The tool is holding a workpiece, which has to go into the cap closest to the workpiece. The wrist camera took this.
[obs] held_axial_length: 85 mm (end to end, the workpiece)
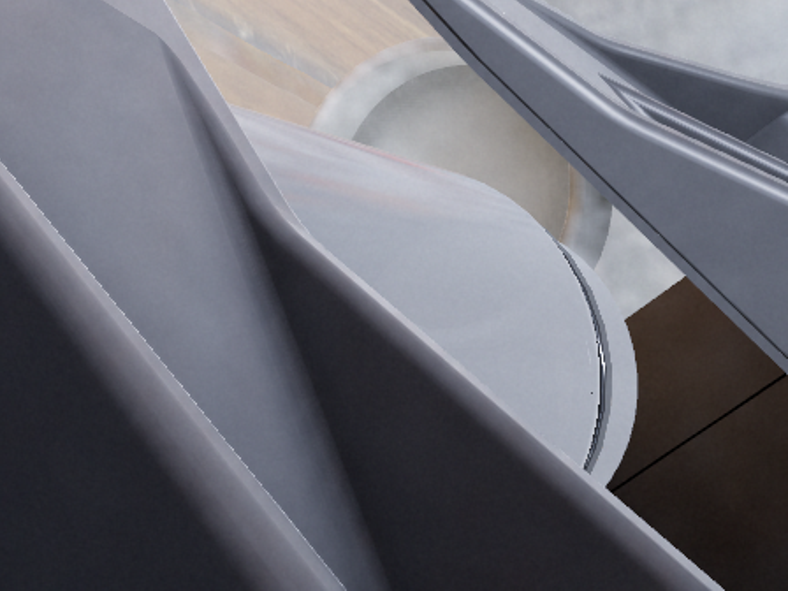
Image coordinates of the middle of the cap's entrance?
(428, 186)

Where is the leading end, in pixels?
(482, 378)

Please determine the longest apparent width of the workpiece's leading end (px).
322 px

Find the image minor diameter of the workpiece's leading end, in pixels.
289 px

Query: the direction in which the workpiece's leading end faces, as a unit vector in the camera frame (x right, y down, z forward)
[0.64, 0.19, 0.74]

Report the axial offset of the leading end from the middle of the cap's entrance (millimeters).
20.0 mm

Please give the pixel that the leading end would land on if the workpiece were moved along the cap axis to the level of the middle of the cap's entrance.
(551, 384)

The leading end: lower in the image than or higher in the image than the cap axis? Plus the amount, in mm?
Lower, 18.3 mm

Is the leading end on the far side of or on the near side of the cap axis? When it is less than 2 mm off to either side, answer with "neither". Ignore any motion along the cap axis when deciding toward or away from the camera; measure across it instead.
Near side

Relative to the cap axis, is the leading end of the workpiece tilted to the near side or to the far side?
Near side

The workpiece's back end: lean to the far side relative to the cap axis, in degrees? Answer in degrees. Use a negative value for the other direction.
+6
